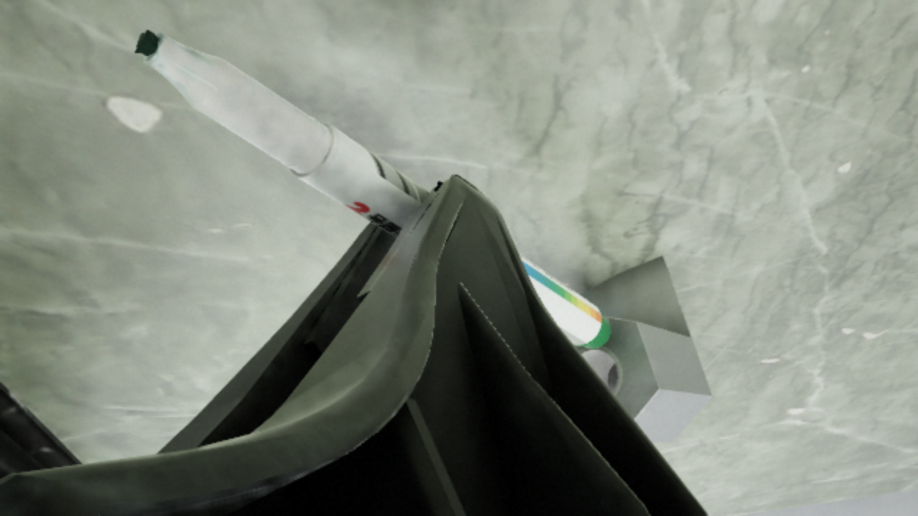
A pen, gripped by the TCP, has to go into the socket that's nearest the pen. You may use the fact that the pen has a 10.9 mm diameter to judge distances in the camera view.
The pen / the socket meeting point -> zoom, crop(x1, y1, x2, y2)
crop(490, 250, 720, 480)
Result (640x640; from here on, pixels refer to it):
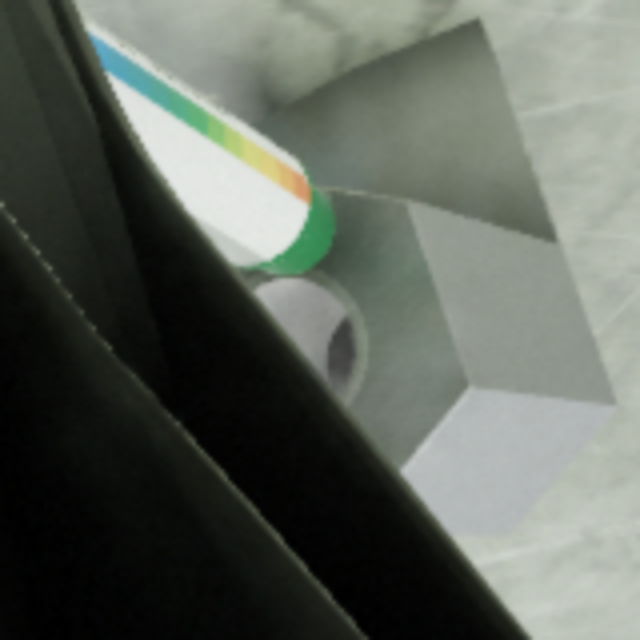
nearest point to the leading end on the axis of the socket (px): (278, 347)
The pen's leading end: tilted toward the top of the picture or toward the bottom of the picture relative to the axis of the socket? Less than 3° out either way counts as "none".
down
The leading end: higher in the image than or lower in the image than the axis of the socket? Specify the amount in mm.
11 mm higher
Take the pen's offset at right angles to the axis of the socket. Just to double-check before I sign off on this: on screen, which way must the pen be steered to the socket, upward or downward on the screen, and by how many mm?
Downward, 11 mm
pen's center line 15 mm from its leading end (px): (212, 179)
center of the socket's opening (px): (289, 348)
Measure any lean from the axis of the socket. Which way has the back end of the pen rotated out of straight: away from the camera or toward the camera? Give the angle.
Away from the camera, 4°
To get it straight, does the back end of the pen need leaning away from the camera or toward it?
Toward the camera
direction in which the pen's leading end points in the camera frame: [0.58, 0.36, 0.73]
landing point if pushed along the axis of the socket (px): (303, 233)
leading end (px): (292, 230)
